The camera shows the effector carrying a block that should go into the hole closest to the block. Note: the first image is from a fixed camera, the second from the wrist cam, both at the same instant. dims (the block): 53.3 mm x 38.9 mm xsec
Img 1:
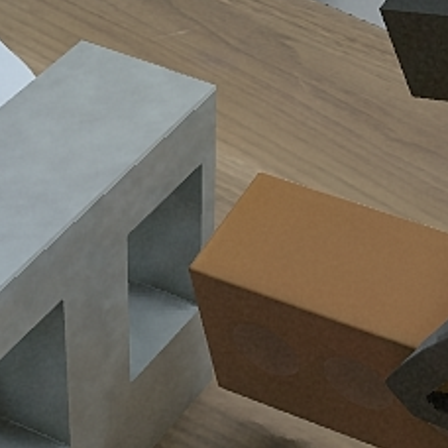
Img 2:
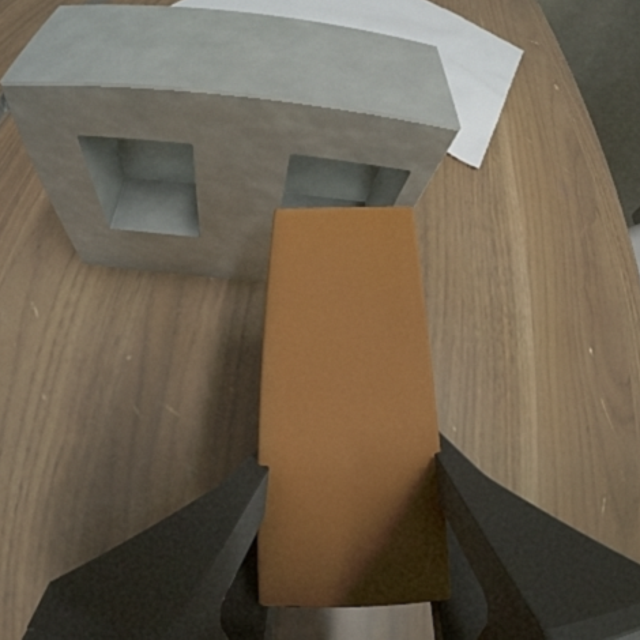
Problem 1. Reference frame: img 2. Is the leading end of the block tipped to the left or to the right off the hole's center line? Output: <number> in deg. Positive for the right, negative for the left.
0

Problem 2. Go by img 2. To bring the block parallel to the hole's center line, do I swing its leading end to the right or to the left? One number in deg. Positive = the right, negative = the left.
0

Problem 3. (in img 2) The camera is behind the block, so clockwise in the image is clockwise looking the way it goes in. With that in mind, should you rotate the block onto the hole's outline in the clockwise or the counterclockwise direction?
Rotate it in the clockwise direction.

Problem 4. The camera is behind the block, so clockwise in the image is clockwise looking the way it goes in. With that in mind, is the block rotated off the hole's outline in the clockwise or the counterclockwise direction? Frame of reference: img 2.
It's rotated off in the counterclockwise direction.

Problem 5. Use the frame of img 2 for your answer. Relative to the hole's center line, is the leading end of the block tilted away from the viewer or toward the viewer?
Away

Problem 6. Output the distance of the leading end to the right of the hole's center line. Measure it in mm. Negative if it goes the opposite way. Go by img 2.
3.0

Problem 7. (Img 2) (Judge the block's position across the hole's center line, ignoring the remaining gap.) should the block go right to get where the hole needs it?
no

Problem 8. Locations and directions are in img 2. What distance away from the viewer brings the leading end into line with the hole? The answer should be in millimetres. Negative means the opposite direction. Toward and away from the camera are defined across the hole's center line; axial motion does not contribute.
5.2

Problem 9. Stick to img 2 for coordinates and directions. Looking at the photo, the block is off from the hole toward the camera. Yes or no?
Yes

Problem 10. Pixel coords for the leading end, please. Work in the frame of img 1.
[236, 280]

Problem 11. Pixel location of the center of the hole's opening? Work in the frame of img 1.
[165, 273]

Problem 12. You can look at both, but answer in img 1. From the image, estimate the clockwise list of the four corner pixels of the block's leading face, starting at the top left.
[257, 168], [281, 291], [216, 388], [186, 267]

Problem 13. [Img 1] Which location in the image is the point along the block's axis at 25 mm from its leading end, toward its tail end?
[314, 307]

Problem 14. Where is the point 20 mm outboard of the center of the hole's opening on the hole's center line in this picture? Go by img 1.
[226, 296]

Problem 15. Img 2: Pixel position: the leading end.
[344, 257]

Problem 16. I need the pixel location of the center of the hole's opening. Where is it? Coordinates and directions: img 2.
[335, 211]

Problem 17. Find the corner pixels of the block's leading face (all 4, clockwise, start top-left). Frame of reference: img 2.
[273, 206], [412, 203], [397, 293], [294, 296]

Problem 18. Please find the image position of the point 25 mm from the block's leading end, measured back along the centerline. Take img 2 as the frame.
[346, 327]

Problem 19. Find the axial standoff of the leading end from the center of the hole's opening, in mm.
22.2

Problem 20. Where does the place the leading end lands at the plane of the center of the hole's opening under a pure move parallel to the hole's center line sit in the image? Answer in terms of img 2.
[343, 202]

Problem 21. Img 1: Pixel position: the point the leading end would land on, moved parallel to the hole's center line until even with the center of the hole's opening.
[169, 254]

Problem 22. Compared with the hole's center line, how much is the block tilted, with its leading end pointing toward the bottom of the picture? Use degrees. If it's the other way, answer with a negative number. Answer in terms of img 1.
1
